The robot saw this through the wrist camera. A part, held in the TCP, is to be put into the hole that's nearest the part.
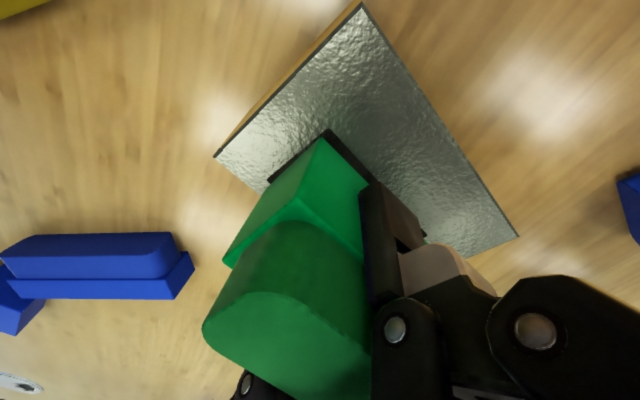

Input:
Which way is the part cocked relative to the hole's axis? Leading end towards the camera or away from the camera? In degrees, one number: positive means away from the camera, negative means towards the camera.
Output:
5
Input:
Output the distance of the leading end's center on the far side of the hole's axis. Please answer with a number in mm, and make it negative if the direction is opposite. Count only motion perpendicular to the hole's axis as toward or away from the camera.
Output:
0
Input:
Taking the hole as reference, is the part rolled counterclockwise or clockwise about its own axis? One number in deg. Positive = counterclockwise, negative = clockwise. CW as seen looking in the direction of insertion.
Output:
4
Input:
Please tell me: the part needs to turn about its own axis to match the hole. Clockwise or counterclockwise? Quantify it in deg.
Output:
Clockwise, 4°
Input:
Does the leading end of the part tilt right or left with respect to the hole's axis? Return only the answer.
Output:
Right
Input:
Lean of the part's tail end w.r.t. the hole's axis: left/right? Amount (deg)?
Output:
Left, 4°
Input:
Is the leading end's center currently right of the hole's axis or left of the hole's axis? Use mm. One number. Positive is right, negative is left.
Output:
0
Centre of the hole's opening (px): (351, 209)
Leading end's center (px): (350, 220)
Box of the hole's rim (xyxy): [265, 127, 428, 265]
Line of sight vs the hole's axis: 40°
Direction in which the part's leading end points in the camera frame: [0.15, -0.54, 0.83]
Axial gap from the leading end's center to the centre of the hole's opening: 7 mm
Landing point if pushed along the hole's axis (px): (350, 209)
